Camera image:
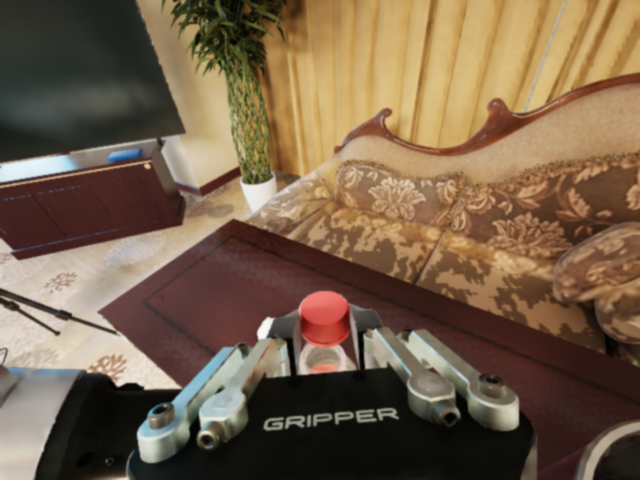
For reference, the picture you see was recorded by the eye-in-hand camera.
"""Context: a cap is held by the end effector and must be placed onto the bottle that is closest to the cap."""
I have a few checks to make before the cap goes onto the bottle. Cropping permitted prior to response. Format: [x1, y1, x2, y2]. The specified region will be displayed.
[250, 270, 400, 420]
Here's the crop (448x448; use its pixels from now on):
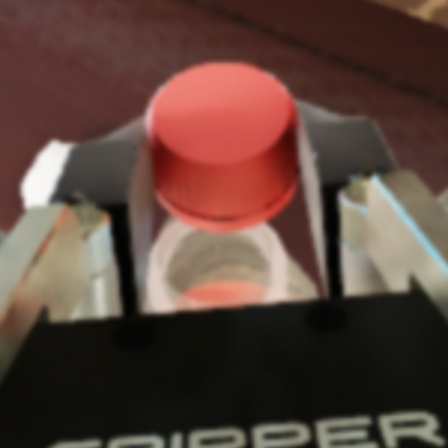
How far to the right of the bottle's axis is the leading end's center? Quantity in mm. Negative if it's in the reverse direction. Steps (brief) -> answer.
Leading end at (225, 169), bottle at (216, 269)
Gap along the axis ≈ 30.7 mm
Pushed straight on, it lands at (232, 245)
Its miss has a component of 18.9 px to the right
Scale that way ≈ 4.33 px/mm
Offset = 18.9 / 4.33 = 4.4 mm
=> 4.4
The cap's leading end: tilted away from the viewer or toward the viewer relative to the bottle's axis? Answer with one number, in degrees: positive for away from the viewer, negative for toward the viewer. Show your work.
If it were straight, the cap would be seen about 34° from end-on
It's seen about 41° from end-on
Its back end leans 41 - 34 = 7° away from the viewer, so its leading end points toward the viewer
=> -7
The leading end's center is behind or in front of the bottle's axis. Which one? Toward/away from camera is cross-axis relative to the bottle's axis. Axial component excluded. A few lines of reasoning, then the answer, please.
Leading end at (225, 169), bottle at (216, 269)
Gap along the axis ≈ 30.7 mm
Pushed straight on, it lands at (232, 245)
Its miss has a component of 22.2 px away from the viewer
Scale that way ≈ 4.15 px/mm
Offset = 22.2 / 4.15 = 5.3 mm
=> behind
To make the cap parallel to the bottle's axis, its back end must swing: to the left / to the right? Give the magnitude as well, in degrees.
left, 1°
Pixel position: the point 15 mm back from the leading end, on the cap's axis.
(221, 118)
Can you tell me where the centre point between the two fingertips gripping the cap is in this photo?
(221, 120)
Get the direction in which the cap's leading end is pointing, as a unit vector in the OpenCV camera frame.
[0.06, 0.85, 0.52]
